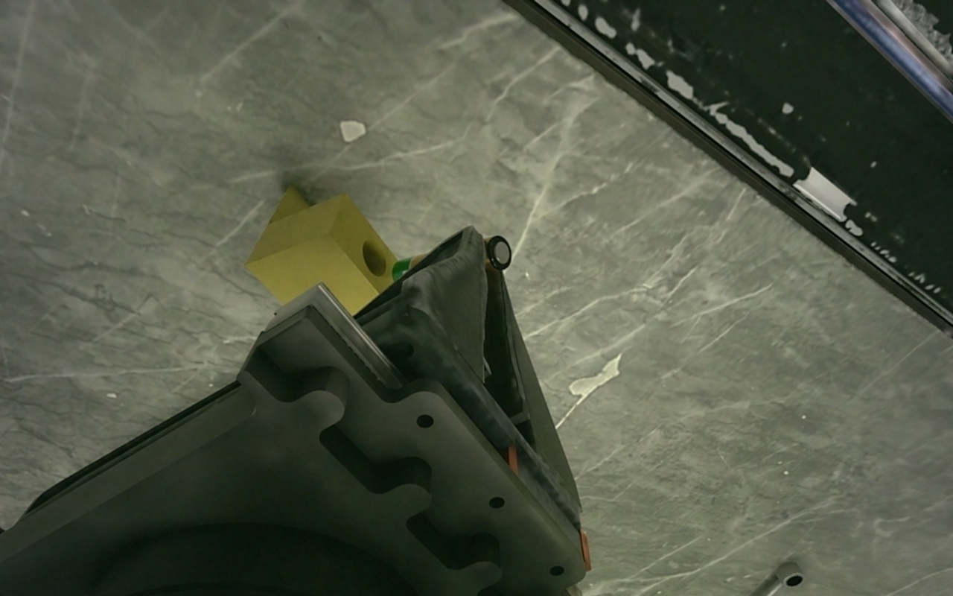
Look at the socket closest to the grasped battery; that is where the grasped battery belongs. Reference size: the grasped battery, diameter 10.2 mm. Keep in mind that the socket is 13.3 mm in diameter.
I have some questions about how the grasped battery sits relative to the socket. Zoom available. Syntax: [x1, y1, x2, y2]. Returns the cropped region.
[320, 210, 450, 340]
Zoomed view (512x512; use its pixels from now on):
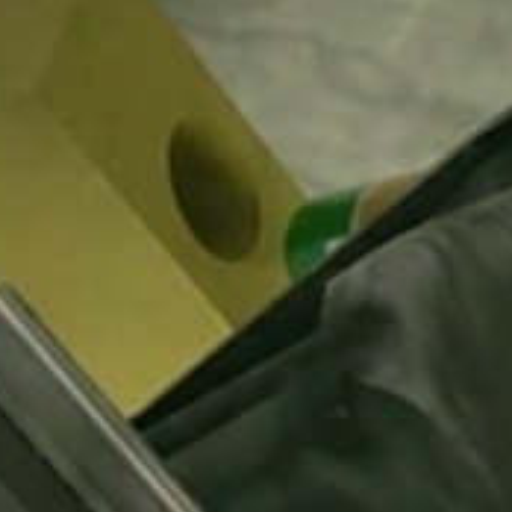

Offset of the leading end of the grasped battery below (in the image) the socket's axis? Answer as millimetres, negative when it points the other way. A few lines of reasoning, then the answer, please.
Leading end at (318, 258), socket at (215, 189)
Gap along the axis ≈ 7.7 mm
Pushed straight in, it lands at (243, 282)
Its miss has a component of 97.1 px down in the image
Scale that way ≈ 11.66 px/mm
Offset = 97.1 / 11.66 = 8.3 mm
Final answer: +8.3

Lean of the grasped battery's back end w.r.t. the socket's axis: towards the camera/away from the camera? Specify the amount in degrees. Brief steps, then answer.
If it were straight, the grasped battery would be seen about 61° from end-on
It's seen about 42° from end-on
Its back end leans 61 - 42 = 19° towards the camera, so its leading end points away from the camera
Final answer: Towards, 19 degrees

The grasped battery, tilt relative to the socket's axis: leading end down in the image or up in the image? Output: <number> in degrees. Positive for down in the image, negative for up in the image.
-3

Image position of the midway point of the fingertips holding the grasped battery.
(500, 250)

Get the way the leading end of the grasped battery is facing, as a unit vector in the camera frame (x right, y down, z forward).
[-0.74, 0.12, 0.66]

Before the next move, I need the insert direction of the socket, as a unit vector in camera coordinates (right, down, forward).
[-0.88, 0.26, 0.39]
